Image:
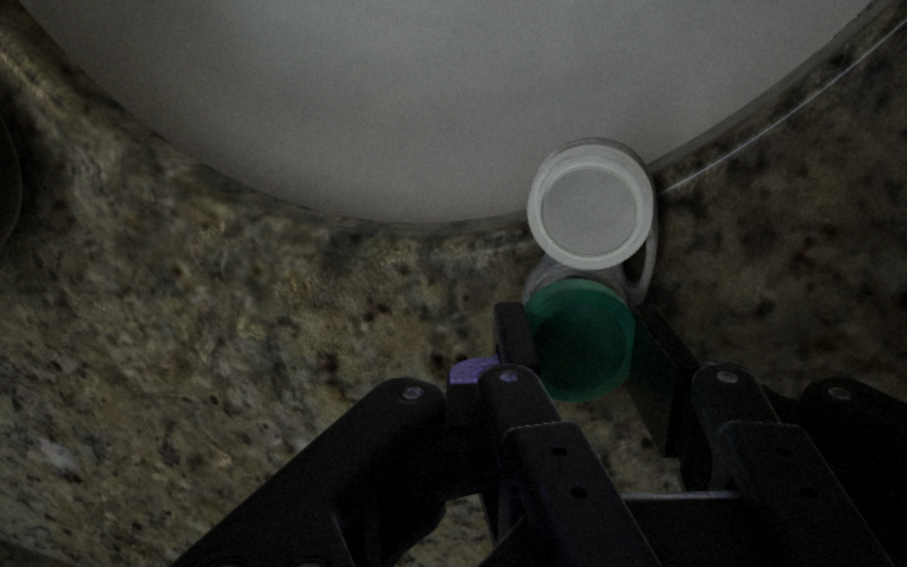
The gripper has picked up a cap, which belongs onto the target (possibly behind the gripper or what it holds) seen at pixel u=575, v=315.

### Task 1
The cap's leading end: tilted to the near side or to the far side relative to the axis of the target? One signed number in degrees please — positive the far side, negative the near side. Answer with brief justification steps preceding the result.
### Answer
Leading end at [572, 334]
10 mm back along its center line: [579, 350]
If it were straight, that would be at [567, 355]
The difference has a component of 6.1 px to the near side
At about 3.39 px/mm, that's 6.1 / 3.39 = 1.8 mm
Its rear end leans asin(1.8 / 10) = 10° that way, so its leading end points to the far side
Final answer: 10
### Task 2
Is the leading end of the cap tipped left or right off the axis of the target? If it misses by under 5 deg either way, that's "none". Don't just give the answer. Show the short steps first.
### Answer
Leading end at [572, 334]
10 mm back along its center line: [579, 350]
If it were straight, that would be at [567, 355]
The difference has a component of 11.0 px right
At about 4.14 px/mm, that's 11.0 / 4.14 = 2.7 mm
Its rear end leans asin(2.7 / 10) = 16° that way, so its leading end points left
Final answer: Left
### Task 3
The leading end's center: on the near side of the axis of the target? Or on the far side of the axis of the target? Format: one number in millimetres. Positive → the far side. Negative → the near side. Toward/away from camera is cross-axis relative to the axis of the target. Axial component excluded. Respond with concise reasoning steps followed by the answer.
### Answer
Leading end at [572, 334], target at [575, 315]
Gap along the axis ≈ 10.3 mm
Pushed straight on, it lands at [577, 314]
Its miss has a component of 1.5 px to the near side
Scale that way ≈ 3.15 px/mm
Offset = 1.5 / 3.15 = 0.5 mm
Final answer: -0.5
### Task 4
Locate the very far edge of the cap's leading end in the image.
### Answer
[562, 386]
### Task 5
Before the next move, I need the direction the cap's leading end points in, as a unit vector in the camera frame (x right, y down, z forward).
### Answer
[-0.01, -0.33, 0.94]
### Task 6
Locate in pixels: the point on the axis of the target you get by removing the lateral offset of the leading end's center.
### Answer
[570, 335]
